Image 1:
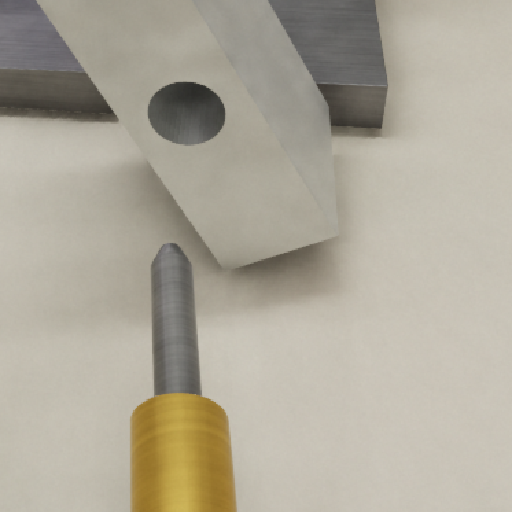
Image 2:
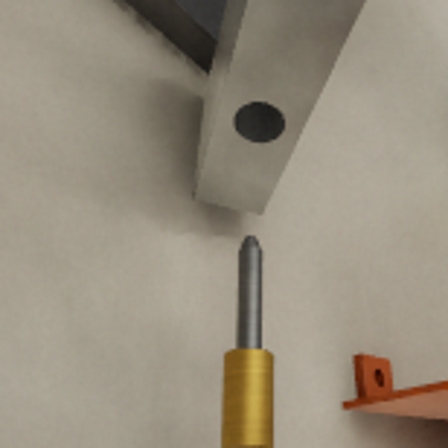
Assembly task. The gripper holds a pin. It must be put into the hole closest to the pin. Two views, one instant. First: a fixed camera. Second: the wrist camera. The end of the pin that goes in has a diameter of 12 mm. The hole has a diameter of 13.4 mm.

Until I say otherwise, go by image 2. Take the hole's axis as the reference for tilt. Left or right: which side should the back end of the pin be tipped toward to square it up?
Left

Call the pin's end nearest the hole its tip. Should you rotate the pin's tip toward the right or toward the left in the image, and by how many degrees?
Toward the right, 3°

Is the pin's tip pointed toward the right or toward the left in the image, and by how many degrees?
Toward the left, 3°

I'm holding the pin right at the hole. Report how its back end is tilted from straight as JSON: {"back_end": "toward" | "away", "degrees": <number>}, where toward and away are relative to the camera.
{"back_end": "away", "degrees": 6}

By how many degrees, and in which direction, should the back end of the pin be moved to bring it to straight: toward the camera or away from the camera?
6°, toward the camera

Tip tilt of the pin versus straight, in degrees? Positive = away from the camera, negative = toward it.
-6°
